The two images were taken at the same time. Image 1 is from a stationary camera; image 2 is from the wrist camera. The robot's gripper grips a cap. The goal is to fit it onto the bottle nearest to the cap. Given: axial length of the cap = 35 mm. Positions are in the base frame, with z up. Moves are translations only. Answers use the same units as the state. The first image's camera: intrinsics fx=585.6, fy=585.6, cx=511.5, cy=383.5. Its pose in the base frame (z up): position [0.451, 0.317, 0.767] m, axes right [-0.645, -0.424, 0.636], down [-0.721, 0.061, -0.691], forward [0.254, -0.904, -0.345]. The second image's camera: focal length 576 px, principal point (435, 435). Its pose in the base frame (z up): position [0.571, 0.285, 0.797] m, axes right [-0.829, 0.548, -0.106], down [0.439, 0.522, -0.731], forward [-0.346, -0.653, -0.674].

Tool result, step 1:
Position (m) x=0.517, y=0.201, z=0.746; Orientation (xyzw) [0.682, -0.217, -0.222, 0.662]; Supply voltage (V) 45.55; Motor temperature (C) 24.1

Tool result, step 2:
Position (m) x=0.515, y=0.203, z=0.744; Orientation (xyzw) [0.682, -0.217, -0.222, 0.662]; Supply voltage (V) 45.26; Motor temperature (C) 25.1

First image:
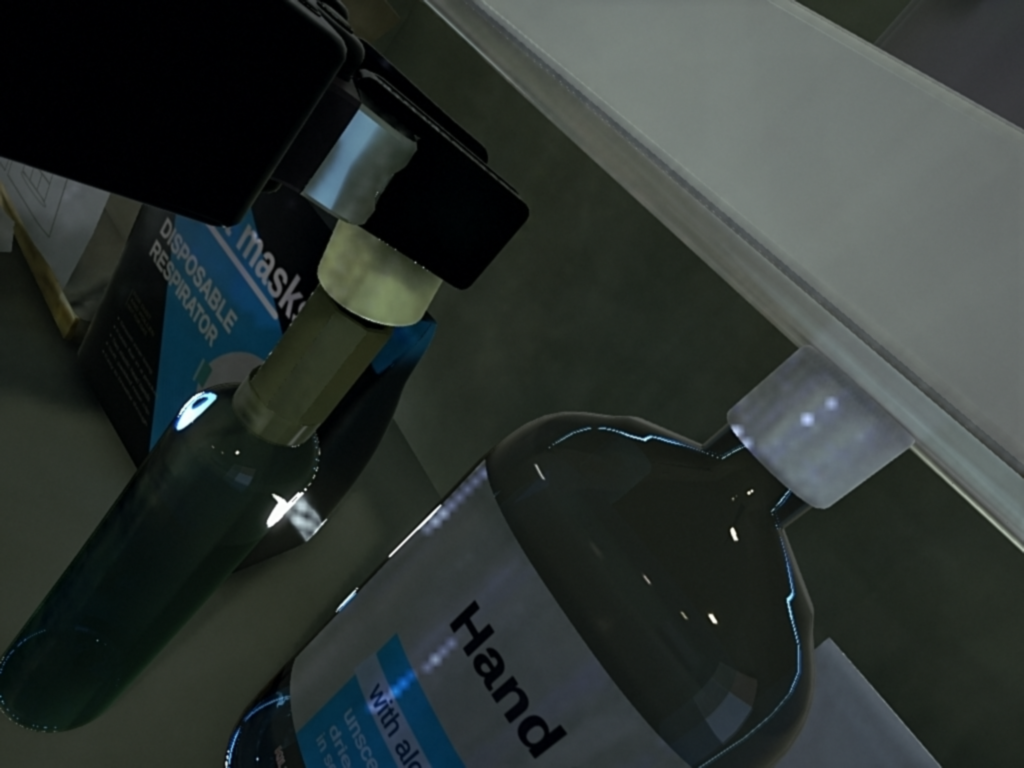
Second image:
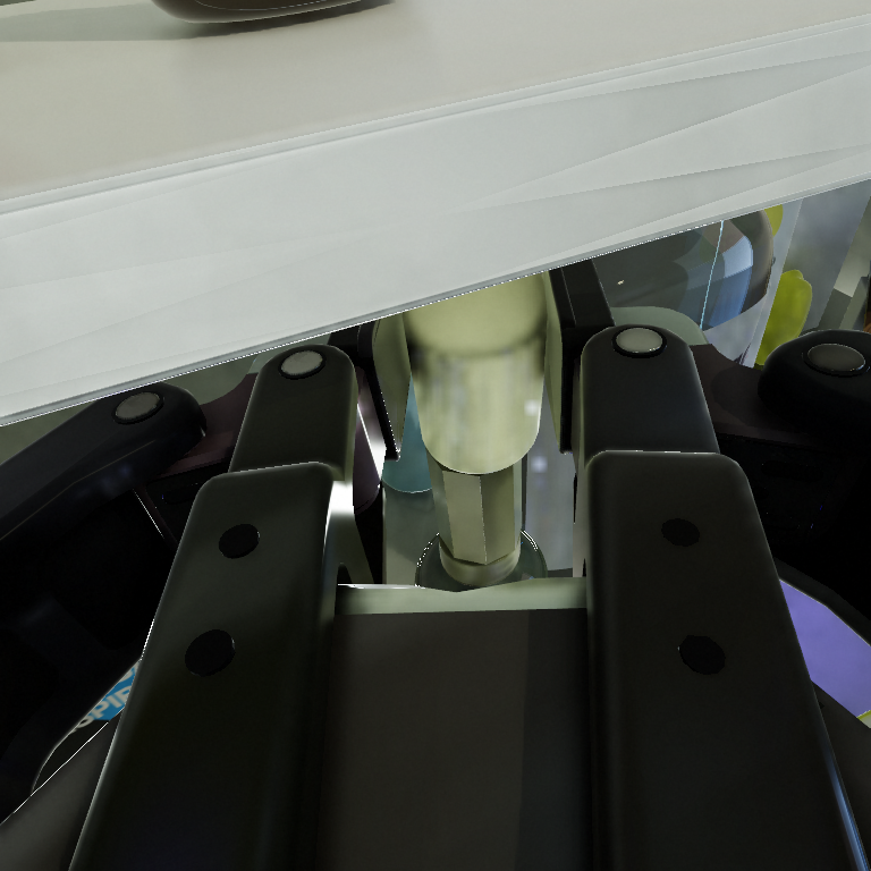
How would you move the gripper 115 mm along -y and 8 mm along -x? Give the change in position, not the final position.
x=-0.008, y=-0.115, z=0.000
